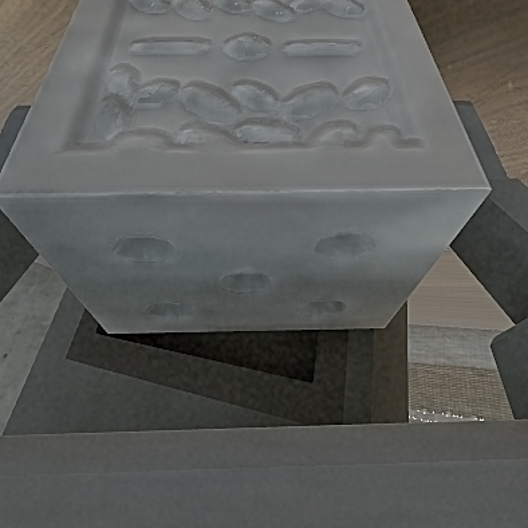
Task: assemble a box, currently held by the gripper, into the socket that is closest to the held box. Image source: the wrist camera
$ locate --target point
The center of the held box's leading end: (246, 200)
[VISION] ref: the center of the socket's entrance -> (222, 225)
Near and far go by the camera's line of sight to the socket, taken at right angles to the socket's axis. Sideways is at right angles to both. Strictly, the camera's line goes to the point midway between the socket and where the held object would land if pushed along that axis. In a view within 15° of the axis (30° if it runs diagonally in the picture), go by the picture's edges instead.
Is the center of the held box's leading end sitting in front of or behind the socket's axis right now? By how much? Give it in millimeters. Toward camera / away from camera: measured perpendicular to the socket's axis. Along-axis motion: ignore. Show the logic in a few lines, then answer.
Leading end at (246, 200), socket at (222, 225)
Gap along the axis ≈ 15.4 mm
Pushed straight in, it lands at (270, 225)
Its miss has a component of 37.1 px toward the viewer
Scale that way ≈ 3.29 px/mm
Offset = 37.1 / 3.29 = 11.3 mm
So: in front, 11.3 mm

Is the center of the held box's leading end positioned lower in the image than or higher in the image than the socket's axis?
higher

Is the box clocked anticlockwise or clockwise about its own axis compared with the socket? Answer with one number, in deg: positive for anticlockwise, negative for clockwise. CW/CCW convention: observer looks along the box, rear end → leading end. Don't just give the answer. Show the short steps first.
Across its leading end, its midline runs from (133, 202) to (359, 198)
Matched to the socket, that would run from (141, 176) to (361, 226)
So it's rolled about 14° anticlockwise
So: 14

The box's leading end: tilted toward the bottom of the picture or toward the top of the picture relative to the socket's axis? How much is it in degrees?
down, 18°

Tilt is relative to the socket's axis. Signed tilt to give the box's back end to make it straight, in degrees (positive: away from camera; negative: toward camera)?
+16°

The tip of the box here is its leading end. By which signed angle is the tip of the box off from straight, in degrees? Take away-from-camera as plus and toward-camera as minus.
+16°
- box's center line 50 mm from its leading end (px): (244, 43)
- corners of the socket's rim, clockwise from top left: (170, 134), (338, 128), (313, 383), (94, 333)
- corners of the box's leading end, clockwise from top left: (151, 112), (341, 110), (385, 328), (106, 334)
